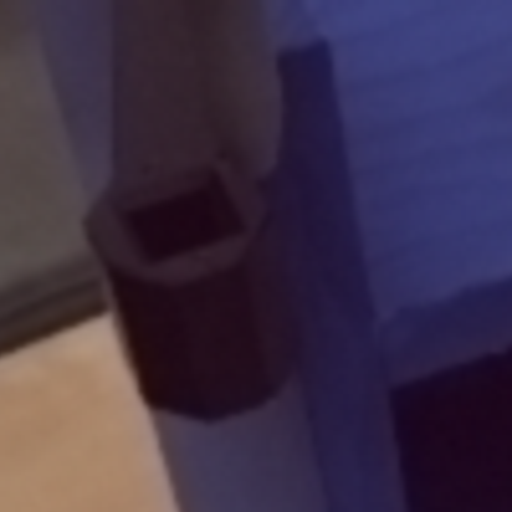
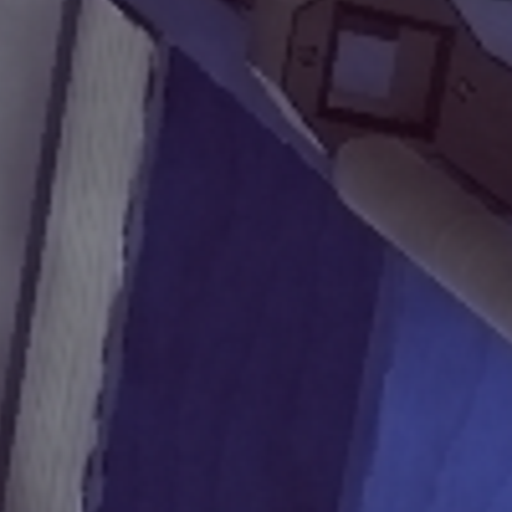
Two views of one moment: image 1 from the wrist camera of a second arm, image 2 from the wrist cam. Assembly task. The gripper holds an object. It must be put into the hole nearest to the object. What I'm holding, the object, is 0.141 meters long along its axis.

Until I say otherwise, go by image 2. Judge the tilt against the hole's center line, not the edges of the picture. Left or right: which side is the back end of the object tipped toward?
Right

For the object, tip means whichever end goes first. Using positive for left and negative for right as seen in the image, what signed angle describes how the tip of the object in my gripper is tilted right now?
5.3°

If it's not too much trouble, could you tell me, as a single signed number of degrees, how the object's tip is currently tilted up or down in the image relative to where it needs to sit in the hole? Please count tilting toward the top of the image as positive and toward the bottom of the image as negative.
+5.4°

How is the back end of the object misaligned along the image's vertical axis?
Tilted down

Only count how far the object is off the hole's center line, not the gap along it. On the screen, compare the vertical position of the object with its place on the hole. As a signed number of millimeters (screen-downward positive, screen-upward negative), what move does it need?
-5 mm

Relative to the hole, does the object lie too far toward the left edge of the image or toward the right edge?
It lies too far toward the left edge.

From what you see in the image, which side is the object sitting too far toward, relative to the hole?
The left
